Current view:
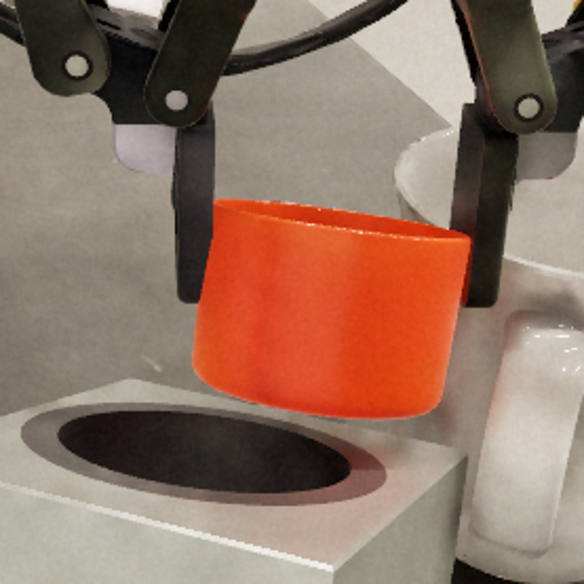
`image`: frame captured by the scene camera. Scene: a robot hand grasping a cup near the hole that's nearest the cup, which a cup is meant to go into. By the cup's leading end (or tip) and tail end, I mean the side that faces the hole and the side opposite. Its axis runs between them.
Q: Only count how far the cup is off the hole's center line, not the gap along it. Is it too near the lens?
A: No

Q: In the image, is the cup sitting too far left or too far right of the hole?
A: Right

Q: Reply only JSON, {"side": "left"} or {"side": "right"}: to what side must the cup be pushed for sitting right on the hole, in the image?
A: {"side": "left"}

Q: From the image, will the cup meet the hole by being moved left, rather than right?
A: Yes
